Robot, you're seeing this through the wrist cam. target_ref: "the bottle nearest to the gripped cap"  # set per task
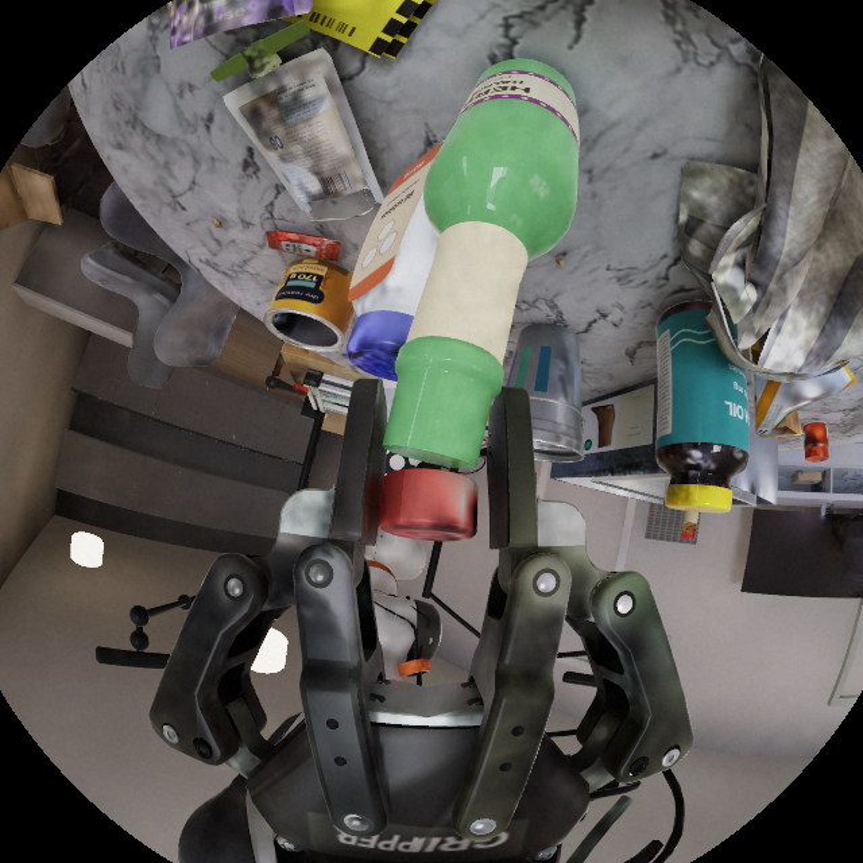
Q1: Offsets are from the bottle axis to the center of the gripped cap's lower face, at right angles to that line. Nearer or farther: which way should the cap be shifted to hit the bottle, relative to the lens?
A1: Nearer
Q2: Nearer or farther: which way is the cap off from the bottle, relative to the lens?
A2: Farther
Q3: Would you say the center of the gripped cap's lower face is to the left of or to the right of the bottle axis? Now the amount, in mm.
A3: Right, 1.7 mm
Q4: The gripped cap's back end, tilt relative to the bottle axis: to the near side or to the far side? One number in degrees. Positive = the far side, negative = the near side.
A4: -15
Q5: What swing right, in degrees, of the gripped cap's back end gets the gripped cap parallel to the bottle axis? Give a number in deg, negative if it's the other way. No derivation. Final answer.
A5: -7
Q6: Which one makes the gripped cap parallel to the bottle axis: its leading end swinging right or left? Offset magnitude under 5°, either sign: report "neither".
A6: Right
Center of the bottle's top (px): (428, 458)
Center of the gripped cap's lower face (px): (430, 484)
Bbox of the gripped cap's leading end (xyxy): [383, 467, 478, 497]
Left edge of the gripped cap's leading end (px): (383, 479)
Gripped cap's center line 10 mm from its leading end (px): (427, 522)
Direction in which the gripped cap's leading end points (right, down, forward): [0.08, -0.89, 0.44]
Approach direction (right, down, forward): [0.21, -0.96, 0.19]
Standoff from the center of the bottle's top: 5.0 mm
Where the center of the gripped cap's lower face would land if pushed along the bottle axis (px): (434, 465)
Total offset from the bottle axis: 13.7 mm
